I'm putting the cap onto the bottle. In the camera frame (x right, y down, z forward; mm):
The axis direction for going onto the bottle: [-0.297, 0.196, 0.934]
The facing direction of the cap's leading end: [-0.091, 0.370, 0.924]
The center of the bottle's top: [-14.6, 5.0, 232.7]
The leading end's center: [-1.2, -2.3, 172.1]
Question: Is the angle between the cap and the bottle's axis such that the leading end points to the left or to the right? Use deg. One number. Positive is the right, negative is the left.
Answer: 12

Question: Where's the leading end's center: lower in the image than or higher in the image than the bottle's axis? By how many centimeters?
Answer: 0.53 cm lower

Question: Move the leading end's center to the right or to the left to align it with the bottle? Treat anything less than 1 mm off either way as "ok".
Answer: right

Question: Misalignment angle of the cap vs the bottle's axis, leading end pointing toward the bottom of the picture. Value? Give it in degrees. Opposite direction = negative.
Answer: 10
